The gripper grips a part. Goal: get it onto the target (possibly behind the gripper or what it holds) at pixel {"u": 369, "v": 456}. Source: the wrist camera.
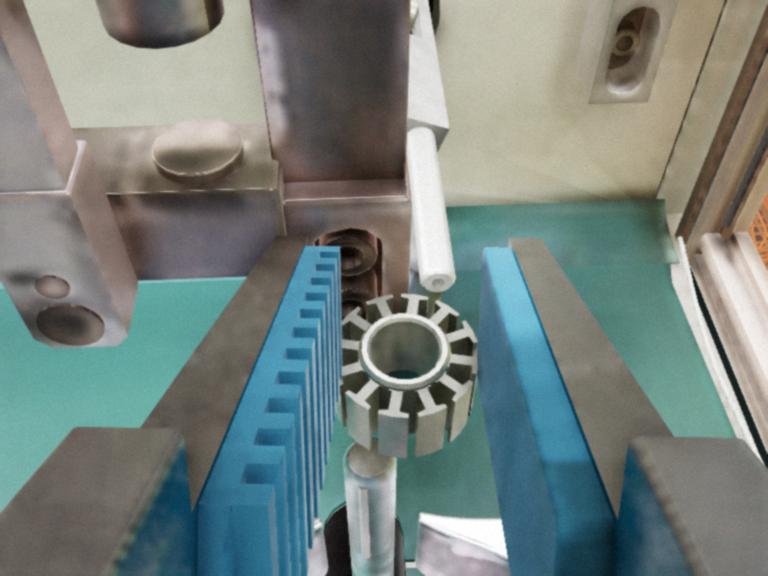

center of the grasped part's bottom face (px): [403, 398]
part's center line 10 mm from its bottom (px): [404, 354]
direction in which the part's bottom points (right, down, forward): [0.00, 0.63, 0.78]
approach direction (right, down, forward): [0.00, 0.65, 0.76]
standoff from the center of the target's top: 1.14 cm
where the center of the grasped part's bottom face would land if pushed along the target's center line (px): [401, 443]
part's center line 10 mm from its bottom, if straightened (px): [404, 352]

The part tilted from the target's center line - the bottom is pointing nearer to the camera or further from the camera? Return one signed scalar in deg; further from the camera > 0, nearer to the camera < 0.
1

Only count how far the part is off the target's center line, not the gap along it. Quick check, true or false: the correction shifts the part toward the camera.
True

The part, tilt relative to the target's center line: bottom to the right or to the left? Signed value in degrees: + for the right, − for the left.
0

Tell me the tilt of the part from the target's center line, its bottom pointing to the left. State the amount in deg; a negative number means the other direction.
0
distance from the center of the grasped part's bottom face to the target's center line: 0.48 cm
